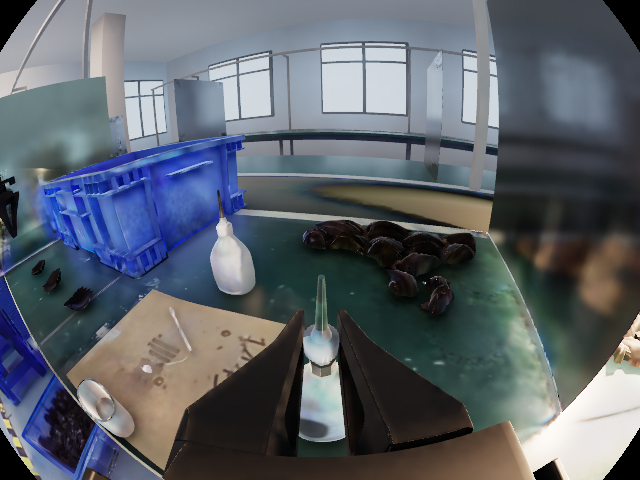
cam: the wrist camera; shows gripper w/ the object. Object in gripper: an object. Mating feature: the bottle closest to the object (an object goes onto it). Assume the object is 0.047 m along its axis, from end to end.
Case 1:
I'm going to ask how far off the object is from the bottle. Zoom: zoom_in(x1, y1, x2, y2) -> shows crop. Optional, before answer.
zoom_in(260, 270, 390, 400)
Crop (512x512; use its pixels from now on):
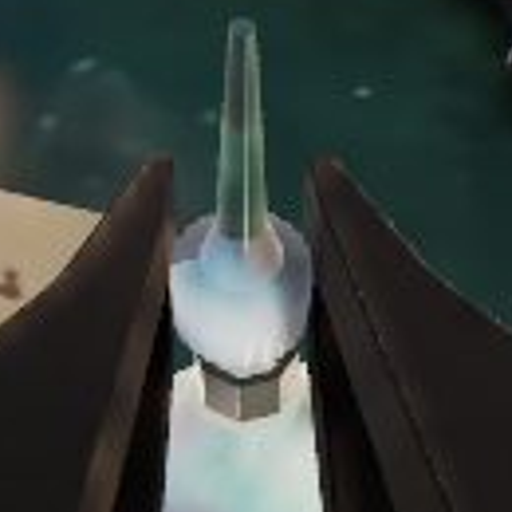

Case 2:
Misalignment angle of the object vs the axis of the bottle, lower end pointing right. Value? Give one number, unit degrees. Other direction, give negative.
-1

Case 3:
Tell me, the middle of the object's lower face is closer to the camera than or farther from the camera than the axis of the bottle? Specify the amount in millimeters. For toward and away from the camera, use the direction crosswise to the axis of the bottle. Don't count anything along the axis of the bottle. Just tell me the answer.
3.2 mm farther

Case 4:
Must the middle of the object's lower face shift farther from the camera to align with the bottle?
No

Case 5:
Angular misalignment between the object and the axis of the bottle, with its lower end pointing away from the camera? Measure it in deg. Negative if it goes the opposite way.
+9

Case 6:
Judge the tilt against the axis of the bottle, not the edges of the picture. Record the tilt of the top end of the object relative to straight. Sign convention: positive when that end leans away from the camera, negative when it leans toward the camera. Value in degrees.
-9°

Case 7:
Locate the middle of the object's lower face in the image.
(240, 308)

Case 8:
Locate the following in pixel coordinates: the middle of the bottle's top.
(245, 345)

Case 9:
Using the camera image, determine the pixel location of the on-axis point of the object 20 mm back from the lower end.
(241, 212)

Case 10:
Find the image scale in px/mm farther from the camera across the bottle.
6.7

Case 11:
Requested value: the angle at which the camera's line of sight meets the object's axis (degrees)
30

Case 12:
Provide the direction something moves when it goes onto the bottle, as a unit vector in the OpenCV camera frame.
[0.02, 0.89, 0.46]

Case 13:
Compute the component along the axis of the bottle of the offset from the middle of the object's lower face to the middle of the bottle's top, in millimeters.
3.1

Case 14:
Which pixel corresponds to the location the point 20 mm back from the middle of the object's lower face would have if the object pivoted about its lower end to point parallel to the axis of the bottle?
(237, 189)

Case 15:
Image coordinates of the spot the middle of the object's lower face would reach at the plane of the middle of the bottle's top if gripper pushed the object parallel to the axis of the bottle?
(241, 324)
